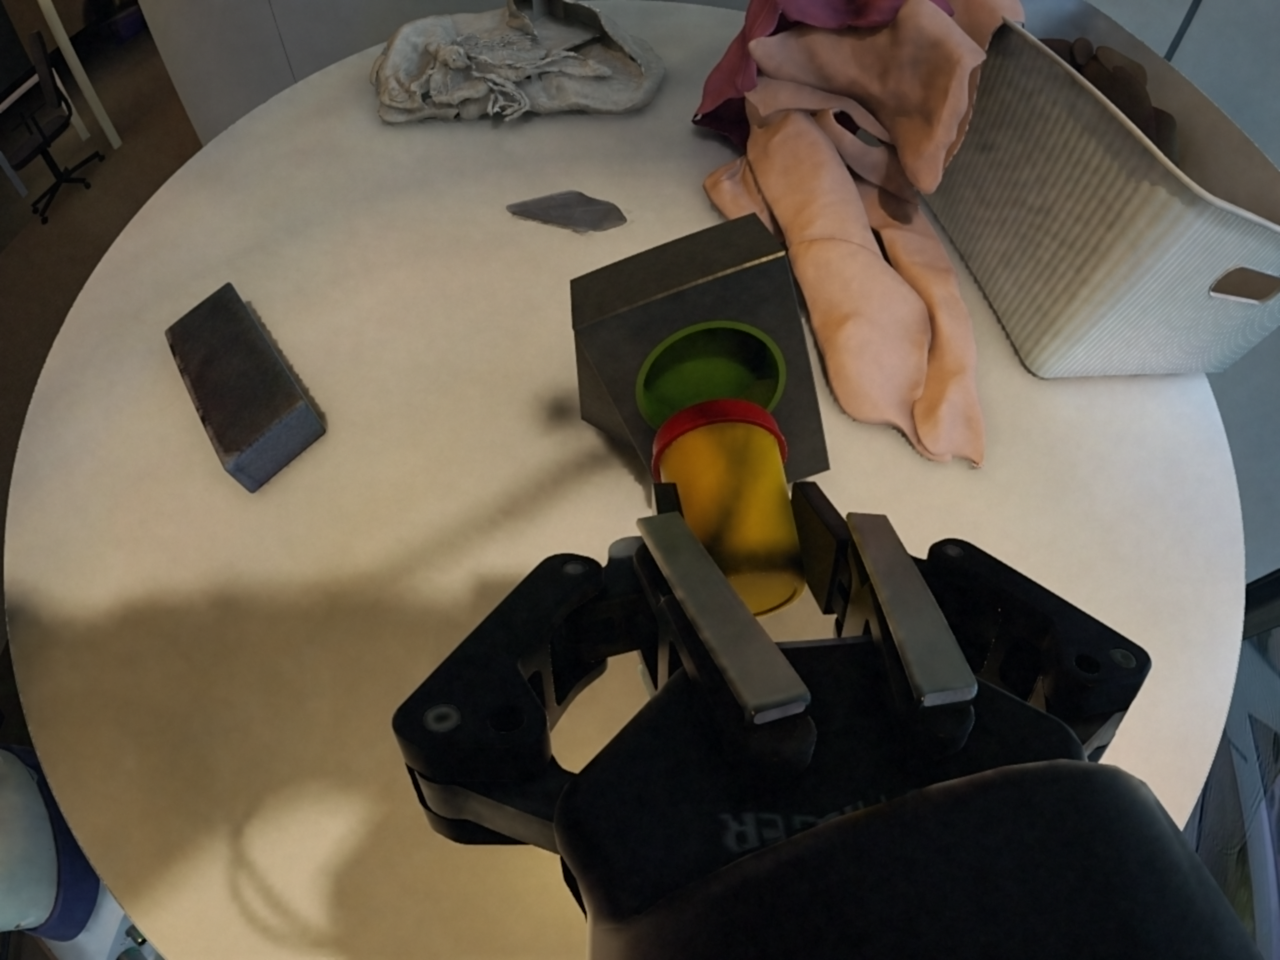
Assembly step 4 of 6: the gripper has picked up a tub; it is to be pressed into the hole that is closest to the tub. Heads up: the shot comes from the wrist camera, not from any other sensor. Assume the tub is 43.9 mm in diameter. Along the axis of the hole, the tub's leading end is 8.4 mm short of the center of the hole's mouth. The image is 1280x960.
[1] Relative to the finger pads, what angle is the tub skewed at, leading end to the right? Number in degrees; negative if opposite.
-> -3
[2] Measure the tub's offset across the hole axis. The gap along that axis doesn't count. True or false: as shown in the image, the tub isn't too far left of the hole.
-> False
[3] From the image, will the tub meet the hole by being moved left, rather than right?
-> No
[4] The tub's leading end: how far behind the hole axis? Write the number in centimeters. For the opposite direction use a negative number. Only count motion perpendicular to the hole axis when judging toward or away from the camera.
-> 1.57
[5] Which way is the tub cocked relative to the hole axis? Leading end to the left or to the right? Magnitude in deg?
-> 5° right
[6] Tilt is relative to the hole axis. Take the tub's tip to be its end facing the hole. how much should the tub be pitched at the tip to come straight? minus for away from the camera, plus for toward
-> -6°
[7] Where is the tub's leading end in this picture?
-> [716, 441]
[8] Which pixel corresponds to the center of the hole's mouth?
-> [712, 387]
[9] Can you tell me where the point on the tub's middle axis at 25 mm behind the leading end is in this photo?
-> [727, 504]
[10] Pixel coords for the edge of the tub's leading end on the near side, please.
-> [701, 400]
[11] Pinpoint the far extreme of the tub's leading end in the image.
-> [728, 476]
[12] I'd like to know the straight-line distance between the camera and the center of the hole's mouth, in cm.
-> 19.3 cm
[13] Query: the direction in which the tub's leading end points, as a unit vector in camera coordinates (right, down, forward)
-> [-0.07, -0.80, 0.59]
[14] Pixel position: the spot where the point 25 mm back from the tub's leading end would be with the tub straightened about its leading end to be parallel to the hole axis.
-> [732, 497]
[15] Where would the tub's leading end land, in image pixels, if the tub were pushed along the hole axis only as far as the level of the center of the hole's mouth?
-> [710, 425]
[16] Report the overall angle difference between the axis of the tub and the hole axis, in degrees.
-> 8
